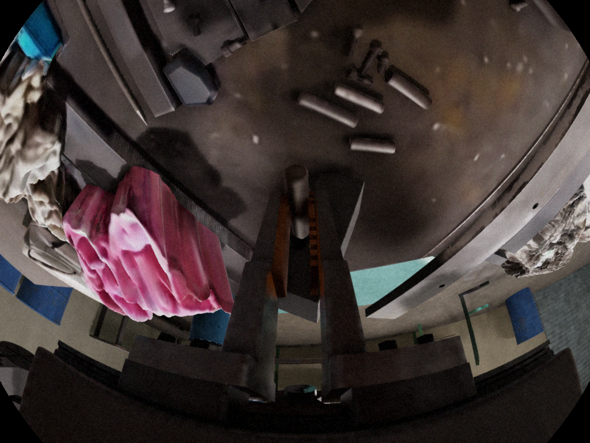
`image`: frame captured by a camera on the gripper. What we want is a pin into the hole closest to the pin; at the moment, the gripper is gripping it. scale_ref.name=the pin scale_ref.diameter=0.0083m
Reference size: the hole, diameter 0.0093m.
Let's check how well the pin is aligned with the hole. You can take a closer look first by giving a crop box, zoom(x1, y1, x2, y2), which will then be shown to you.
zoom(260, 180, 360, 280)
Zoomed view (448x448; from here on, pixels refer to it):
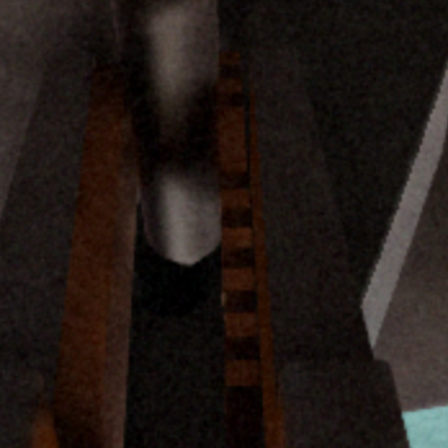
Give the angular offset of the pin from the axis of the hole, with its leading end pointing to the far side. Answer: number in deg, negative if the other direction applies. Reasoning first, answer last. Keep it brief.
Leading end at (187, 256)
30 mm back along its center line: (171, 77)
If it were straight, that would be at (172, 47)
The difference has a component of 28.7 px to the near side
At about 7.5 px/mm, that's 28.7 / 7.5 = 3.8 mm
Its tail end leans asin(3.8 / 30) = 7° that way, so its leading end points to the far side
Answer: 7
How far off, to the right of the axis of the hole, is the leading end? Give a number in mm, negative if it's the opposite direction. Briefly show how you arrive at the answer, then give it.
Leading end at (187, 256), hole at (172, 283)
Gap along the axis ≈ 4.8 mm
Pushed straight in, it lands at (189, 282)
Its miss has a component of 16.6 px right
Scale that way ≈ 8.77 px/mm
Offset = 16.6 / 8.77 = 1.9 mm
Answer: 1.9
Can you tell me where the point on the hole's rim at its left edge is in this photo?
(131, 286)
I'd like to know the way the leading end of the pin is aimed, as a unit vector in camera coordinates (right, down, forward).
[0.07, 0.57, 0.82]
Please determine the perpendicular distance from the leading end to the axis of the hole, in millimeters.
1.9 mm
